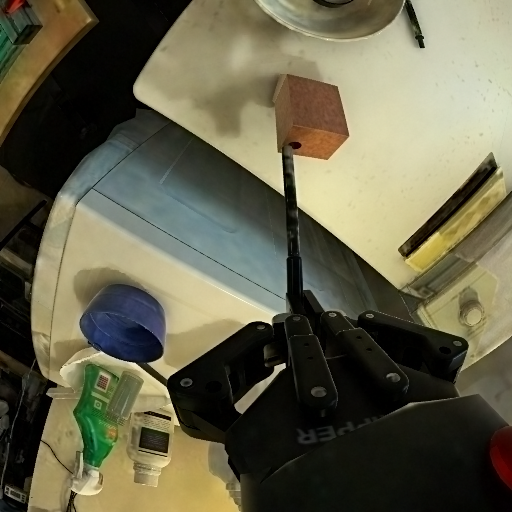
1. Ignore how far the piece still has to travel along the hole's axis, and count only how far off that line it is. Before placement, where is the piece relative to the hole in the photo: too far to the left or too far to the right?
It's too far to the left.
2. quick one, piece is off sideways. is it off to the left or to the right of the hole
to the left
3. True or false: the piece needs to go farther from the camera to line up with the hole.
True
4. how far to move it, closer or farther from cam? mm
farther, 4.2 mm
